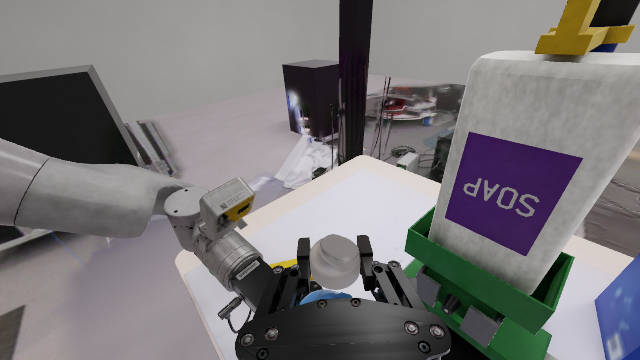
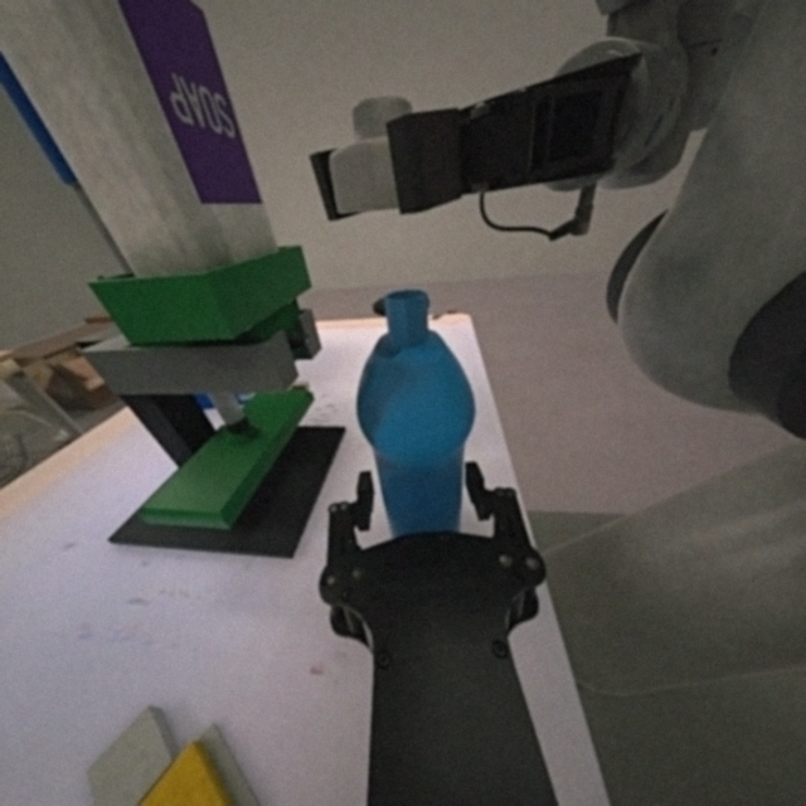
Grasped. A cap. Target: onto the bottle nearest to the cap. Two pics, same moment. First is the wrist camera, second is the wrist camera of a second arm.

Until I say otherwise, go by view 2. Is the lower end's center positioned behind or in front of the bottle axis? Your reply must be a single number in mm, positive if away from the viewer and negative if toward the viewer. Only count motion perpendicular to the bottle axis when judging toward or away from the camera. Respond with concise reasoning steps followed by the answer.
View 2: lower end at [389, 208], bottle at [405, 294]
View 1: lower end at [335, 267], bottle at [343, 303]
Let g be the gap along the axis, d the offset away from view 2's camera, and s the offset to the right in view 2
s ≈ -3.2 mm
In view 2 it looks 26.6 mm out along the axis: 0.97 g + 0.24 d = 26.6
In view 1 it looks -5.0 mm across the axis (right is positive): 0.79 d - 0.61 s = -5.0
Solving: g = 29.6 mm, d = -8.8 mm
Answer: -8.8
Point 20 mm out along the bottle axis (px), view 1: [342, 286]
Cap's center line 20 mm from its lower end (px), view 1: [334, 247]
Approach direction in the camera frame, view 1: [0.06, 0.84, 0.54]
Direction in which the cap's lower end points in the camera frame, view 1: [0.06, 0.84, 0.55]
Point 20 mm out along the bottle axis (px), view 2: [401, 239]
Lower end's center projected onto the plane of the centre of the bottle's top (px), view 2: [398, 301]
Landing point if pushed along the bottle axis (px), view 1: [336, 293]
